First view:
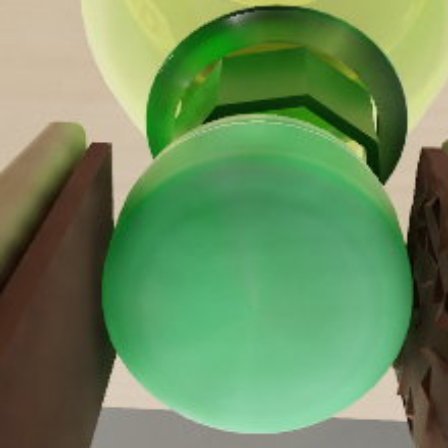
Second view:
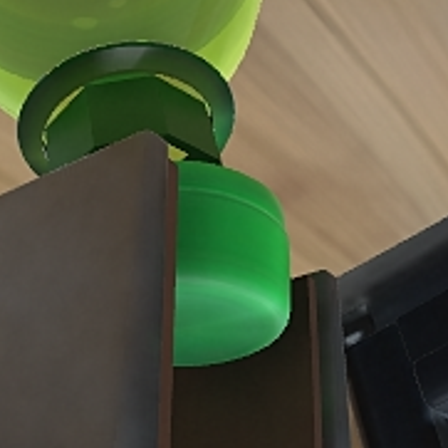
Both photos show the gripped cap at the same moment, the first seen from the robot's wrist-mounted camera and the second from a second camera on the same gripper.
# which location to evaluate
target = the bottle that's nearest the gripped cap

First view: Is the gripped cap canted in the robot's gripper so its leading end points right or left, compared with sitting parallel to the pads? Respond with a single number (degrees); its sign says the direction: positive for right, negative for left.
+1
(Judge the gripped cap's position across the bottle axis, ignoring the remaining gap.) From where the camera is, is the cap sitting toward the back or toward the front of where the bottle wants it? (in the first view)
back
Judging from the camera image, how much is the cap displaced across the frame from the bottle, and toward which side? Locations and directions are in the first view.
2.0 mm toward the left
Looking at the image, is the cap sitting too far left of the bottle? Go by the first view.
Yes
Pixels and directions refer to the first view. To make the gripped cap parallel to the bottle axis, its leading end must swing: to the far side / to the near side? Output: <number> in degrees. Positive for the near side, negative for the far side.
+13
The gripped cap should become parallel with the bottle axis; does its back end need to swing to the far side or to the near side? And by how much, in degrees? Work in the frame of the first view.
13° to the far side
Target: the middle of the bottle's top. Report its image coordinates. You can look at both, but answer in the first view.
(277,191)
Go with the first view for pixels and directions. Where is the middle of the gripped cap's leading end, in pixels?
(258,243)
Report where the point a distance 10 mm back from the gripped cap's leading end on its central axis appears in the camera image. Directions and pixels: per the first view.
(257,285)
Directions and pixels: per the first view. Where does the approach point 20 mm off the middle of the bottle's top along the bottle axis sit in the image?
(277,312)
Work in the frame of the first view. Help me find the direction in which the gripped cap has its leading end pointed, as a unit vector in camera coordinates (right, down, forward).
[0.03, -0.39, 0.92]
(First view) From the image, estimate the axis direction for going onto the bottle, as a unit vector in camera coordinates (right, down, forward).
[0.03, -0.59, 0.81]
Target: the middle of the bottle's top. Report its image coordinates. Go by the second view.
(139,198)
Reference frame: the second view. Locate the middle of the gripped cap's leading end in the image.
(173,222)
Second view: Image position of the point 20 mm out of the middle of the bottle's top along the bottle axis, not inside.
(161,323)
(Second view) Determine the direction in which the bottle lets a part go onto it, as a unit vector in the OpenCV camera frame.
[-0.13, -0.75, 0.65]
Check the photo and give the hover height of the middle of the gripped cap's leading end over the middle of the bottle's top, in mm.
5.3
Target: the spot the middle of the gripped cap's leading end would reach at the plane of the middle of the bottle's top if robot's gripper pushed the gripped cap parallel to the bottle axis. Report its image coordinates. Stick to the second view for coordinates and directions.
(167,192)
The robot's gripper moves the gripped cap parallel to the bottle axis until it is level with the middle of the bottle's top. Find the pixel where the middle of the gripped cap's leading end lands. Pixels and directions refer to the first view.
(258,215)
